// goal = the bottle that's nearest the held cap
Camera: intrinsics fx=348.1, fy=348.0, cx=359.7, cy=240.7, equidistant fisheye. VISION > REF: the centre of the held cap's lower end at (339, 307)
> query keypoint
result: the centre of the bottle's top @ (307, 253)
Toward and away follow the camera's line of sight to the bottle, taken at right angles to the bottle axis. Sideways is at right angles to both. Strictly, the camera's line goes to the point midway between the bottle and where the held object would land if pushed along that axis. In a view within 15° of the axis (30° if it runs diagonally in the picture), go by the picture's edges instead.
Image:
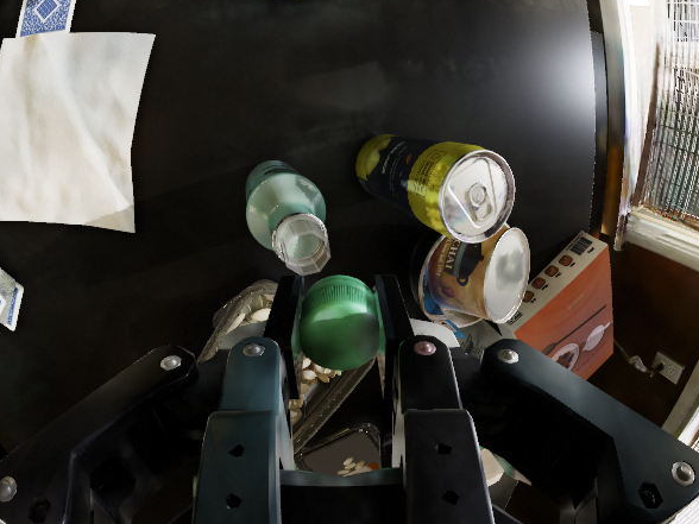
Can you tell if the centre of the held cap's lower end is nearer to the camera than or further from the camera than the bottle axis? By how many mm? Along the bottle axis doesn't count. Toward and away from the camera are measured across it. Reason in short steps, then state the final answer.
Leading end at (339, 307), bottle at (307, 253)
Gap along the axis ≈ 35.9 mm
Pushed straight on, it lands at (316, 266)
Its miss has a component of 16.5 px further from the camera
Scale that way ≈ 2.14 px/mm
Offset = 16.5 / 2.14 = 7.7 mm
Answer: 7.7 mm further
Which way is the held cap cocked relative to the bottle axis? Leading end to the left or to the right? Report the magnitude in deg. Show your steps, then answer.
Leading end at (339, 307)
10 mm back along its center line: (339, 323)
If it were straight, that would be at (348, 322)
The difference has a component of 8.3 px to the left
At about 3.18 px/mm, that's 8.3 / 3.18 = 2.6 mm
Its rear end leans asin(2.6 / 10) = 15° that way, so its leading end points to the right
Answer: 15° right
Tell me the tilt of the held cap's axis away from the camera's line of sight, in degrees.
31
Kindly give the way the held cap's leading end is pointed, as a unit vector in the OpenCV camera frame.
[-0.05, -0.34, 0.94]
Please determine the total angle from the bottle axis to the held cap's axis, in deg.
16
